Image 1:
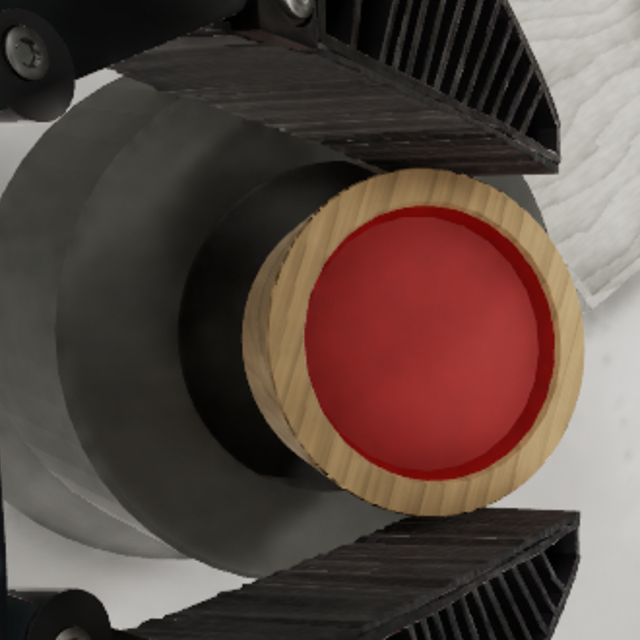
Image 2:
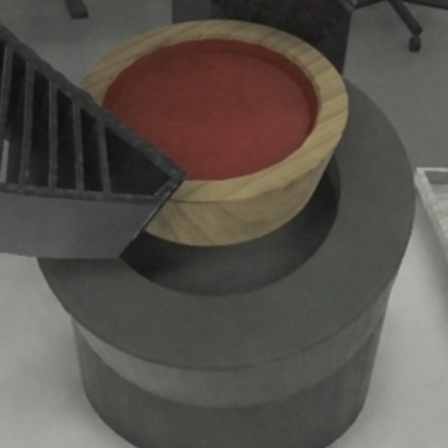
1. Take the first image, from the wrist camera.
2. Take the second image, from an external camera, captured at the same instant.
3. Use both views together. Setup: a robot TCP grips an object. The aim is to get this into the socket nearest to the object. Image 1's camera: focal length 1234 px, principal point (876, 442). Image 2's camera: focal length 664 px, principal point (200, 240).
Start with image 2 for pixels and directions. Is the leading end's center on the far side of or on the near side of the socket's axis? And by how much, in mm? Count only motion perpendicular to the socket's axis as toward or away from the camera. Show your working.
Image 2: leading end at (211, 163), socket at (217, 184)
Image 1: leading end at (385, 345), socket at (351, 330)
Let g be the gap along the axis, d the offset away from image 2's camera, and s the offset to the right in image 2
s ≈ -0.5 mm
In image 2 it looks 4.6 mm out along the axis: 0.55 g + 0.83 d = 4.6
In image 1 it looks 5.3 mm out along the axis: 0.52 g - 0.7 d + 0.48 s = 5.3
Solving: g = 9.6 mm, d = -0.8 mm
Final answer: 0.8 mm to the near side

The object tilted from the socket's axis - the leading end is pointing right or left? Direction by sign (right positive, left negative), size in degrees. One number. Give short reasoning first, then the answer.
Leading end at (211, 163)
10 mm back along its center line: (209, 127)
If it were straight, that would be at (207, 133)
The difference has a component of 3.2 px right
At about 5.11 px/mm, that's 3.2 / 5.11 = 0.6 mm
Its tail end leans asin(0.6 / 10) = 3° that way, so its leading end points left
Final answer: -3

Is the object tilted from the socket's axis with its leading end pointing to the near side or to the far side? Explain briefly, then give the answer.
If it were straight, the object would be seen about 36° from end-on
It's seen about 45° from end-on
Its tail end leans 45 - 36 = 9° to the far side, so its leading end points to the near side
Final answer: Near side
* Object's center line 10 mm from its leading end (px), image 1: (418, 344)
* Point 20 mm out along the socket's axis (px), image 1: (423, 349)
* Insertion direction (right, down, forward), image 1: [-0.80, -0.20, 0.57]
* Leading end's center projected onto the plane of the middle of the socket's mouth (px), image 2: (215, 188)
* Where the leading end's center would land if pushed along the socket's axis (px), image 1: (351, 335)

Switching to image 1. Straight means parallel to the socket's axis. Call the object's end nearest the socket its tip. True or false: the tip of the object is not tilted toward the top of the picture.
True

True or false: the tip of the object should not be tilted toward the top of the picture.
False
